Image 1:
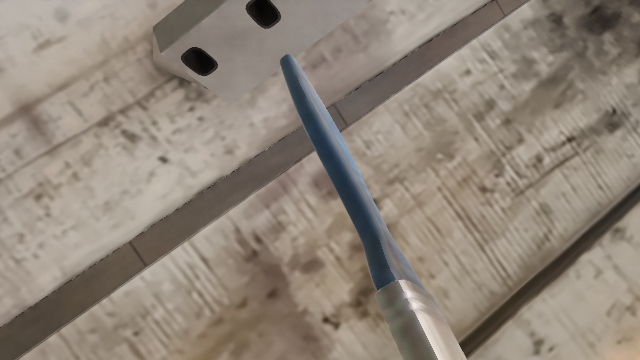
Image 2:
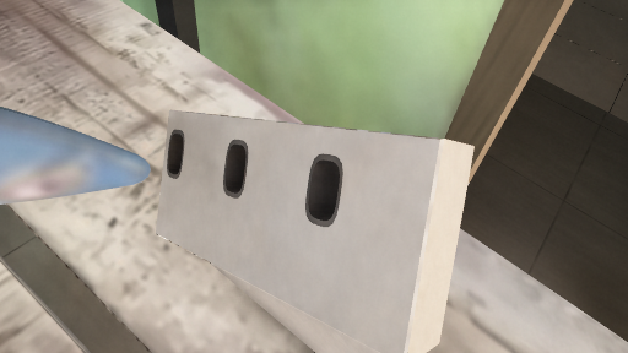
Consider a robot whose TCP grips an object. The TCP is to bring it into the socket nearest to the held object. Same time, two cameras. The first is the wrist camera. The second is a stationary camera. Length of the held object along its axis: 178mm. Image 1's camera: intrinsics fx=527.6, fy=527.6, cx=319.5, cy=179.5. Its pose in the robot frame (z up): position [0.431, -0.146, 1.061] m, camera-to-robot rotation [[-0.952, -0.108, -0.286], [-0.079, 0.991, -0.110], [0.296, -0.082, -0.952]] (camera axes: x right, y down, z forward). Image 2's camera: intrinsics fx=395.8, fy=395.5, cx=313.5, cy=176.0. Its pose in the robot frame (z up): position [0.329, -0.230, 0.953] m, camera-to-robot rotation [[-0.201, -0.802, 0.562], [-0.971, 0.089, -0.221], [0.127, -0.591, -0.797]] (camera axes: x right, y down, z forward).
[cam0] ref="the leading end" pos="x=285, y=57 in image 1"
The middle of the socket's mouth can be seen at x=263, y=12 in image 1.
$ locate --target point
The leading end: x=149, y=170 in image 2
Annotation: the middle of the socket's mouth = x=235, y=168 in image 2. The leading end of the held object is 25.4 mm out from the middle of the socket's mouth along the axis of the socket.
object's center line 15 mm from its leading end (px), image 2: x=81, y=164
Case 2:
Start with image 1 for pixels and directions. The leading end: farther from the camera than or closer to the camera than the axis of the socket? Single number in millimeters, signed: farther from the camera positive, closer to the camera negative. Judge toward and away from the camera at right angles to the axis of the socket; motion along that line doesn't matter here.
1.6
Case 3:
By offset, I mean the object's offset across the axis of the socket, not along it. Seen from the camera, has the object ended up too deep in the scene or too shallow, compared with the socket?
Too deep
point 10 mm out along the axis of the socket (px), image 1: x=271, y=28
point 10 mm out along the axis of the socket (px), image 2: x=205, y=167
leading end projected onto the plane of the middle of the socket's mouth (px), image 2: x=234, y=174
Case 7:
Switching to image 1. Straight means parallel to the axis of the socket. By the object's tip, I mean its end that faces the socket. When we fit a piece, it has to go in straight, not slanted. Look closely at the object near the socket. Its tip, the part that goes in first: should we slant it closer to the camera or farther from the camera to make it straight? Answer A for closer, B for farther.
A
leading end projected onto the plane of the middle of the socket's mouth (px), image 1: x=265, y=15
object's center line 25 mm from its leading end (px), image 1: x=307, y=101
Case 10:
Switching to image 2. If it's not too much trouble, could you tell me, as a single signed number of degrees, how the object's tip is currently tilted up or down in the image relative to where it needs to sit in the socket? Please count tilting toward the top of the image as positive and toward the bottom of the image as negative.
-3°
